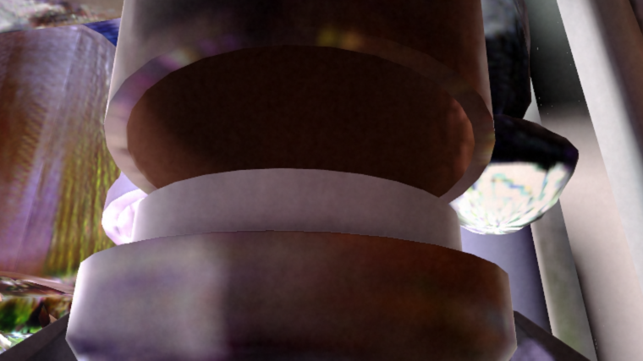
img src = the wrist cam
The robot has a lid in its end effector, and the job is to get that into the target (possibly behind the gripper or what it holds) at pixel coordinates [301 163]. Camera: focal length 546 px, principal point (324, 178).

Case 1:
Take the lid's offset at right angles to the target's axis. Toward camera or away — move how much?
5.6 mm toward the camera.
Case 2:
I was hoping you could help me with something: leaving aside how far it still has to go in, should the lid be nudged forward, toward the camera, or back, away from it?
forward
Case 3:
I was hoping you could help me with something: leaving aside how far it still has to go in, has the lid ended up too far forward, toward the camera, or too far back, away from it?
back
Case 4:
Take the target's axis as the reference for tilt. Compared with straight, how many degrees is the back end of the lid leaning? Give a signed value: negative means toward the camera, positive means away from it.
+7°
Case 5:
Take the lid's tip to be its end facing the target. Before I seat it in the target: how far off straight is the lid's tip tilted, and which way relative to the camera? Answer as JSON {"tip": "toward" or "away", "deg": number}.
{"tip": "toward", "deg": 7}
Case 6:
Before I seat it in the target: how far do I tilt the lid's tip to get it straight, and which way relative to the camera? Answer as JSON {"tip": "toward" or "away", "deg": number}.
{"tip": "away", "deg": 7}
